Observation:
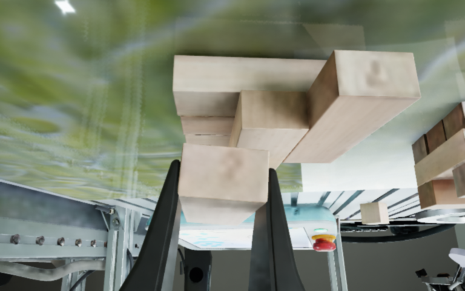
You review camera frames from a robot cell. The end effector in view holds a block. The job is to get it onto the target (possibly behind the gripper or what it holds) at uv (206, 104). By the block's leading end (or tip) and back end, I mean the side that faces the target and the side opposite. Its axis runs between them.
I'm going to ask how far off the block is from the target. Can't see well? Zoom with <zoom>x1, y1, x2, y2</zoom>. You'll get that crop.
<zoom>90, 50, 280, 240</zoom>
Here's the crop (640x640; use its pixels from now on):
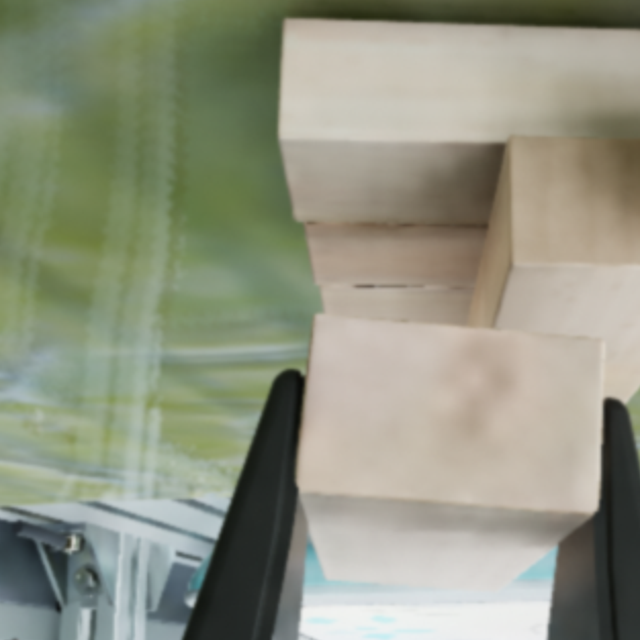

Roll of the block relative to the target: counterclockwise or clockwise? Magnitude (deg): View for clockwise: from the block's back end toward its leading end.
Clockwise, 1 degree

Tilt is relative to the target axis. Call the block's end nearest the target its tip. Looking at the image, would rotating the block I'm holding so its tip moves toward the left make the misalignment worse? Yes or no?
No

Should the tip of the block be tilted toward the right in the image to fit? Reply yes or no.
no

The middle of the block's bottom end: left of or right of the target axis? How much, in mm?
Right, 5 mm

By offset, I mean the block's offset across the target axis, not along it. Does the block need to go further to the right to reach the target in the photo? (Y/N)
N

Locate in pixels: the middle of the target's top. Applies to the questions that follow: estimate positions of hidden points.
(391, 185)

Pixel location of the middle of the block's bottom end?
(434, 423)

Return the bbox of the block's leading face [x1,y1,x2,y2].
[312, 311, 605, 487]

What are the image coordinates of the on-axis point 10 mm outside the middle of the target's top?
(390, 265)

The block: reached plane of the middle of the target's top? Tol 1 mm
No

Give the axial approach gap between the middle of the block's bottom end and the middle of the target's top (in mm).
28 mm

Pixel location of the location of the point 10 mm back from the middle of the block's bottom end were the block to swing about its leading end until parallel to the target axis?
(434, 513)

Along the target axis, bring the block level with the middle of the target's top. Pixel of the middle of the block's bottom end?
(435, 192)
